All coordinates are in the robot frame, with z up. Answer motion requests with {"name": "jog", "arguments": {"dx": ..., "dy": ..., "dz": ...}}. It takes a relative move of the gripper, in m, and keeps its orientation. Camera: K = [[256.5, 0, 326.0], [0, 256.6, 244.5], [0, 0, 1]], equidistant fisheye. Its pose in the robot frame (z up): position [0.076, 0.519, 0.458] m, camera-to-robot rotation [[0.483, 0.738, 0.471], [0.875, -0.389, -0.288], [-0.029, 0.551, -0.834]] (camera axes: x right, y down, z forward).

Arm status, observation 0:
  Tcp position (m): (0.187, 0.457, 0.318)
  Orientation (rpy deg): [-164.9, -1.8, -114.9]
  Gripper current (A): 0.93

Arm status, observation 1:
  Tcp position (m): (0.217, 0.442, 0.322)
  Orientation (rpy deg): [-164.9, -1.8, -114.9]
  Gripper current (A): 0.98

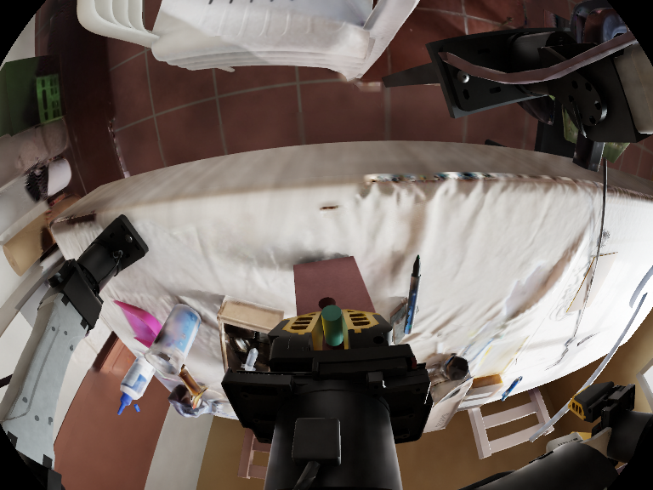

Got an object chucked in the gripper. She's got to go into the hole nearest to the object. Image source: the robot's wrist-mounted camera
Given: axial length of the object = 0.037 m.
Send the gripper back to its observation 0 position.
{"name": "jog", "arguments": {"dx": -0.030, "dy": 0.015, "dz": -0.004}}

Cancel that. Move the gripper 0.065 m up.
{"name": "jog", "arguments": {"dx": 0.000, "dy": 0.000, "dz": 0.065}}

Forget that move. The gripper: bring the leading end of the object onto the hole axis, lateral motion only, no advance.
{"name": "jog", "arguments": {"dx": 0.000, "dy": 0.000, "dz": 0.000}}

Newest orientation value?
[-164.9, -1.8, -114.9]
